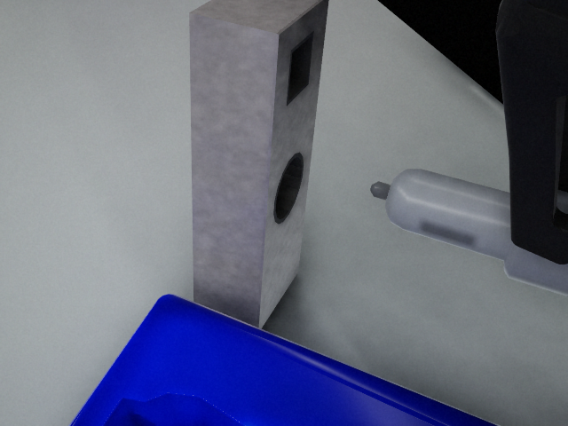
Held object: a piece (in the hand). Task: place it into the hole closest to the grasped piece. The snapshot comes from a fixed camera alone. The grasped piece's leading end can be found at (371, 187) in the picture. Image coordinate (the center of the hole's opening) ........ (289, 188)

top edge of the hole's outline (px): (298, 157)
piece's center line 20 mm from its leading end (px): (437, 206)
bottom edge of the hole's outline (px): (279, 219)
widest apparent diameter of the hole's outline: 64 px
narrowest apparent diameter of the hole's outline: 18 px
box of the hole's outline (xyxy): [275, 157, 301, 218]
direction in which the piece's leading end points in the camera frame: [-0.92, -0.29, 0.28]
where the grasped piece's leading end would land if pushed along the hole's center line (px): (302, 167)
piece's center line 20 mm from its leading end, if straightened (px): (437, 207)

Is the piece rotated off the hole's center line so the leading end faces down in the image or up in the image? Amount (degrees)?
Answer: 0°

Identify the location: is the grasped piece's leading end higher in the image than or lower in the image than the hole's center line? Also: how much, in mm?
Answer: higher, 7.2 mm

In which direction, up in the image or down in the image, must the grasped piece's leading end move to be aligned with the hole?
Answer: down

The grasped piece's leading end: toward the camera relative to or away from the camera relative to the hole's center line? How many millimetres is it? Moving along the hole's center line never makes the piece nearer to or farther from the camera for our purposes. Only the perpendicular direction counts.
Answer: away, 6.7 mm
